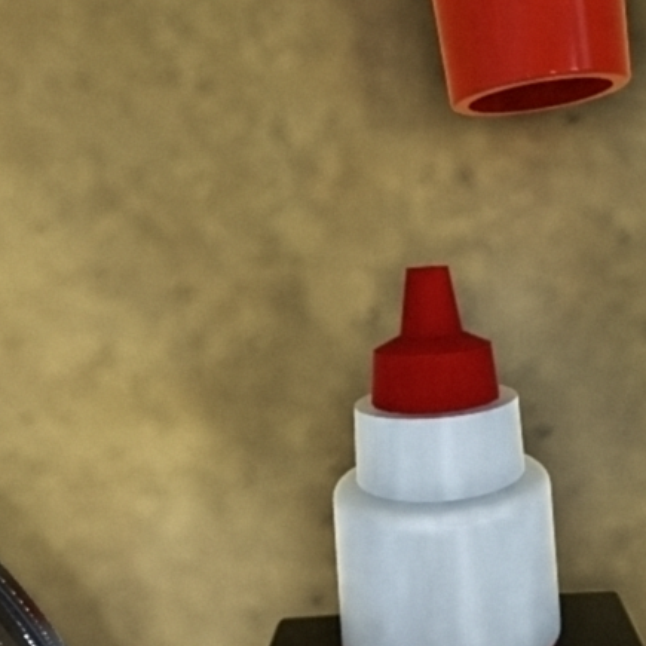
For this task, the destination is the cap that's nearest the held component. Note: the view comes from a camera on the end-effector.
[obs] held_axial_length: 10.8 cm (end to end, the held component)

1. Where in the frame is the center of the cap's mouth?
[539, 96]
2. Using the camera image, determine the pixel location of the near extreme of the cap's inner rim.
[544, 80]
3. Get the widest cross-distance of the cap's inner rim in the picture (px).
147
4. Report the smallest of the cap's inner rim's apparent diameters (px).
27
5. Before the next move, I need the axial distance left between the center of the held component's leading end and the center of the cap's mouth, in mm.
14
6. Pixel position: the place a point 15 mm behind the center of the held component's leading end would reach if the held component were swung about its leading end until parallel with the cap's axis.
[453, 460]
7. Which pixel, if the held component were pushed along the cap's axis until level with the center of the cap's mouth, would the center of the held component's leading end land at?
[402, 85]
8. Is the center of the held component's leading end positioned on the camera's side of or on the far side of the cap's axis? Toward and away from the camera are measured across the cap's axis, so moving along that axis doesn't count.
camera's side
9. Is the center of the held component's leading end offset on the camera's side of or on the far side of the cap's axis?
camera's side
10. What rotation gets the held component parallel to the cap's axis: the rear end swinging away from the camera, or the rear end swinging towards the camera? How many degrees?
1.5 deg away
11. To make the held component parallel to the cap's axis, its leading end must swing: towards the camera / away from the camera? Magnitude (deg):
1.5 deg towards
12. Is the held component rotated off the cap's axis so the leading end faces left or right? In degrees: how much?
3.7 deg right
